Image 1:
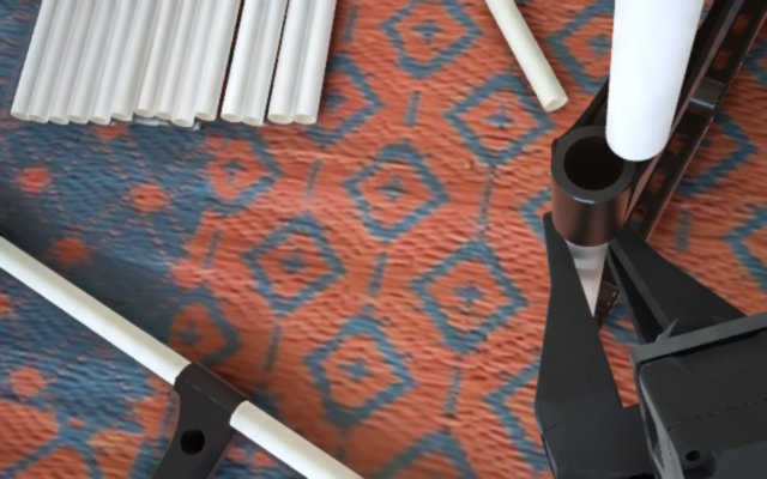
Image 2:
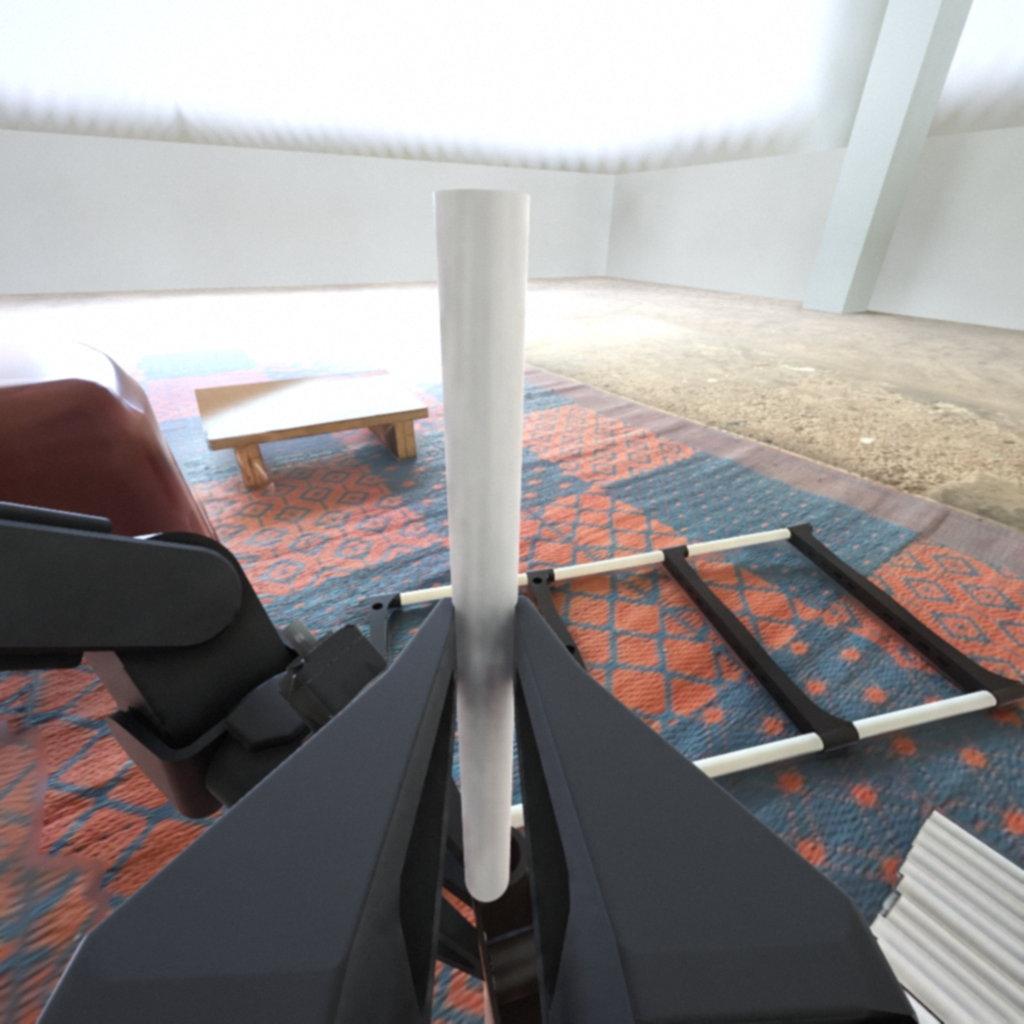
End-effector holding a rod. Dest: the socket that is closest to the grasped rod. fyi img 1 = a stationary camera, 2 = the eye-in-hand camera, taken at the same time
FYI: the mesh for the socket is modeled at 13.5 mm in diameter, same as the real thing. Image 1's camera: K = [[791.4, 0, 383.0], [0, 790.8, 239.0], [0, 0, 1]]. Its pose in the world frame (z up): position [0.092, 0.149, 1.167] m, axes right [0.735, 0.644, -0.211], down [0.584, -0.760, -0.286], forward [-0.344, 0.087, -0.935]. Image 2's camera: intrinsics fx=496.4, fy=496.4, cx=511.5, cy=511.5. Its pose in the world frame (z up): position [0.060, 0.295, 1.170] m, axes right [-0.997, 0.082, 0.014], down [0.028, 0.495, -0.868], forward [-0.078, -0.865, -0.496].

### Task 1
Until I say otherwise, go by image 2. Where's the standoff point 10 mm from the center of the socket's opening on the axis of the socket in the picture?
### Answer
(500, 837)

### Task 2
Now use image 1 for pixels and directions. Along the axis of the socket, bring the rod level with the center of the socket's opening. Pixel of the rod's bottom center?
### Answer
(634, 144)

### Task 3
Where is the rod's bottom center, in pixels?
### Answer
(636, 132)

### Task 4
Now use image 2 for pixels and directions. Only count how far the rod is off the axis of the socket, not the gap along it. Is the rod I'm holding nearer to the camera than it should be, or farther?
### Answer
It's nearer than it should be.

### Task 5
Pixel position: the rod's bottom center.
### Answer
(487, 876)

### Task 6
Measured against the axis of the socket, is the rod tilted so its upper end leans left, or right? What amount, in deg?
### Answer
0 degrees

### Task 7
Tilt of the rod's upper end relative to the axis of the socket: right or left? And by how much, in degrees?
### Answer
0 degrees

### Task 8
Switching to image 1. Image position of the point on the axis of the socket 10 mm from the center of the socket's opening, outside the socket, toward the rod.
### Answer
(595, 146)

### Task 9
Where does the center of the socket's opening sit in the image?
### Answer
(593, 163)

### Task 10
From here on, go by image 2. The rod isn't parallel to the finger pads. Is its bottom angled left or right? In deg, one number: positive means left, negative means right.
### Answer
0

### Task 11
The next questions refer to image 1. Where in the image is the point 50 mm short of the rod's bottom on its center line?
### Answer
(656, 12)

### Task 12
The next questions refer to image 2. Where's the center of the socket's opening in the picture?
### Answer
(500, 853)

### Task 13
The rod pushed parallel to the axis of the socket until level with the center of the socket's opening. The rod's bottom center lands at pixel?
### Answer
(487, 886)

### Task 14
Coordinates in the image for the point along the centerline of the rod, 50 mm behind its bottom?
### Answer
(486, 772)

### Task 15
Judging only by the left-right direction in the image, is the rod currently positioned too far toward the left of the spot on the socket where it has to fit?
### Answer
Yes

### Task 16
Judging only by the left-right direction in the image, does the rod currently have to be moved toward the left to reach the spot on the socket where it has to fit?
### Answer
No

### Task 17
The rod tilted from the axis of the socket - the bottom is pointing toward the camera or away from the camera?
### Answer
toward

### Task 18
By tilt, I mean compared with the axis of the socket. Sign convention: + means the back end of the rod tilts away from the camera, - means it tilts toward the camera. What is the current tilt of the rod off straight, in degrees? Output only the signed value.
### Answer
+2

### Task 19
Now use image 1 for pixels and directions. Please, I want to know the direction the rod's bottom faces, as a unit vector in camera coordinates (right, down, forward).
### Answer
[0.23, 0.27, 0.93]
